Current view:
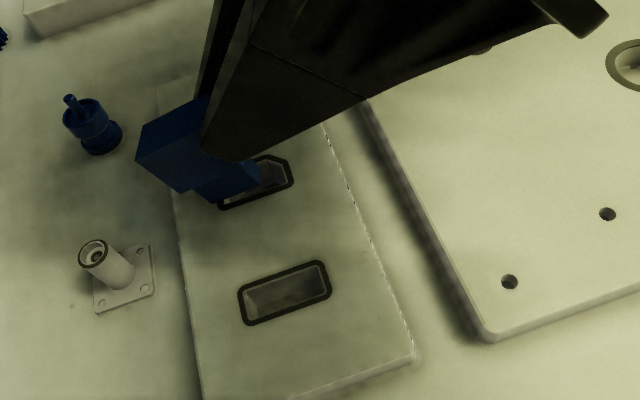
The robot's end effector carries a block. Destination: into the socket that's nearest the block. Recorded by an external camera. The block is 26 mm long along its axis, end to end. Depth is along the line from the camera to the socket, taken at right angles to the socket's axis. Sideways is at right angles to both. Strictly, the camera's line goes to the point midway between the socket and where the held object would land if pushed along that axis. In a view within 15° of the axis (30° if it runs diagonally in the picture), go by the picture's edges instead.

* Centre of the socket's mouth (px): [251, 179]
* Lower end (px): [236, 183]
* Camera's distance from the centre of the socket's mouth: 14.6 cm
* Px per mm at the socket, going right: 3.5
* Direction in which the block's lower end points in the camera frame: [0.49, 0.50, 0.71]
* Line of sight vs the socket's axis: 39 degrees
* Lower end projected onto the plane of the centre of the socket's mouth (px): [241, 192]
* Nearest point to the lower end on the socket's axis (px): [246, 170]
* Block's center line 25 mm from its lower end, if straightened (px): [203, 124]
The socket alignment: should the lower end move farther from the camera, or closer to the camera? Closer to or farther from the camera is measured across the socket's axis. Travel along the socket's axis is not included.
Farther
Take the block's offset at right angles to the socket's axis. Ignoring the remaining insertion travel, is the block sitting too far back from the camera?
No.
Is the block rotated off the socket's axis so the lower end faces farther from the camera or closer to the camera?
Closer
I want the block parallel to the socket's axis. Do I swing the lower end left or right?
Left
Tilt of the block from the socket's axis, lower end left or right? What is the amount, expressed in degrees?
Right, 16 degrees
